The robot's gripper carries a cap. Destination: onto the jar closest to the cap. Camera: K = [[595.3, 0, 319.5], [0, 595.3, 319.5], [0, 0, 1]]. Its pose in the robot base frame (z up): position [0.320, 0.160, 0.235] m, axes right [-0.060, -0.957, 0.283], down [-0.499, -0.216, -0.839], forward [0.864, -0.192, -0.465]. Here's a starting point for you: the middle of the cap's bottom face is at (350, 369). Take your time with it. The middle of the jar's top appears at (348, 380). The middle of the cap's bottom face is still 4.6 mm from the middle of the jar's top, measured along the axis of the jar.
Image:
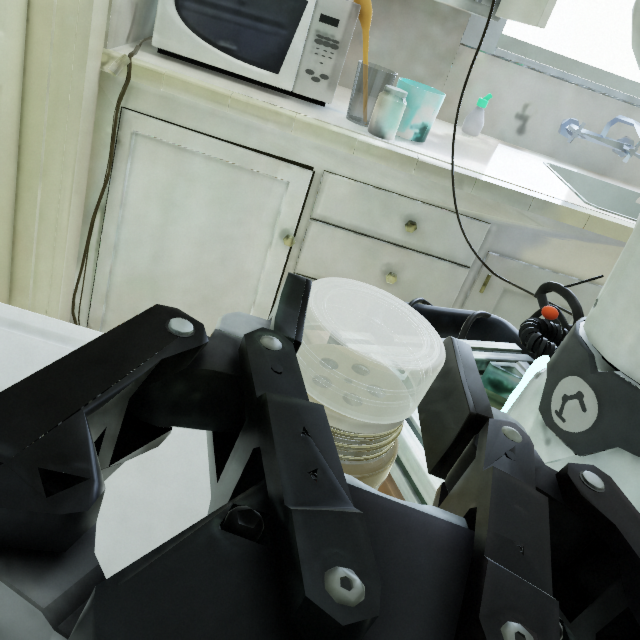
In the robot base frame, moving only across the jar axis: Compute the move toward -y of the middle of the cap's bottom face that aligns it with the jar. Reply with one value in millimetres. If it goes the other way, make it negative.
1.2
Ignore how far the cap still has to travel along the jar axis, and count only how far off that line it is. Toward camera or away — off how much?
1.6 mm toward the camera.
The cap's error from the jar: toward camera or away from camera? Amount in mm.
Toward camera, 1.6 mm.
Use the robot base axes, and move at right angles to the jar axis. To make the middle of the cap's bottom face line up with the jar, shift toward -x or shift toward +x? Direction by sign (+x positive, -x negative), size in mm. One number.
1.3
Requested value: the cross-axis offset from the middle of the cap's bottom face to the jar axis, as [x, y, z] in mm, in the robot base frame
[1.3, -1.2, 0.0]
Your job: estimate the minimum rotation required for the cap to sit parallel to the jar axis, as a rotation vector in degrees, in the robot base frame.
[-6, 2, 0]
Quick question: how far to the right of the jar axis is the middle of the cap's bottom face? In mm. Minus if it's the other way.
-0.7
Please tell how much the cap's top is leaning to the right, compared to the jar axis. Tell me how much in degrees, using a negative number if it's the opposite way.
6.4
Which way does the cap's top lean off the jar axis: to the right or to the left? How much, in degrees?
right, 6.4 deg
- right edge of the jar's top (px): (411, 404)
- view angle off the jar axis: 57.8 deg
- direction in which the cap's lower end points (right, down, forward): [-0.38, 0.79, 0.48]
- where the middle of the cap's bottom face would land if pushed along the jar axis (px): (345, 381)
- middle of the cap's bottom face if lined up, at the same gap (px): (353, 367)
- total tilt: 6.4 deg
